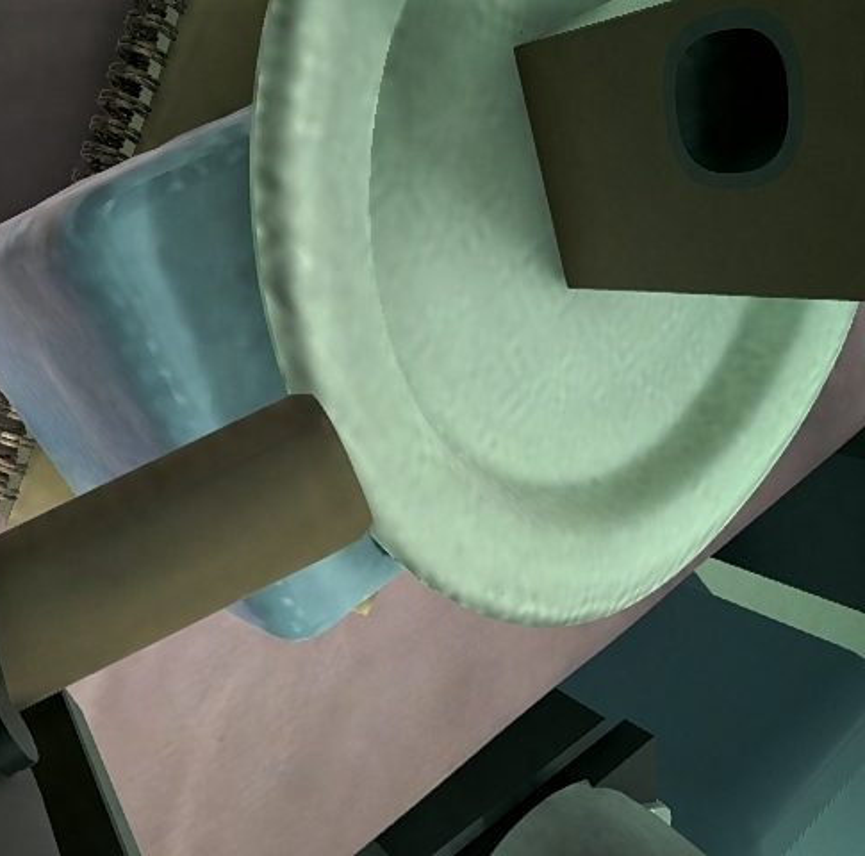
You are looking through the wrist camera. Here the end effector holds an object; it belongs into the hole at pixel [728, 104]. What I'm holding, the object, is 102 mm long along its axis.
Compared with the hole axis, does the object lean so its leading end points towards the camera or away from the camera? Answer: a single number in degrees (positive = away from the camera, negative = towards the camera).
-18
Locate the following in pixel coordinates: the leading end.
(341, 459)
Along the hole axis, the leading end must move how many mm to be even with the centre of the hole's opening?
86.9 mm
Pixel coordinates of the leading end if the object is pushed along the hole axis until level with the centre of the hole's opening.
(771, 165)
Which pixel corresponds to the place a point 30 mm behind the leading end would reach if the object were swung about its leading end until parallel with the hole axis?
(107, 620)
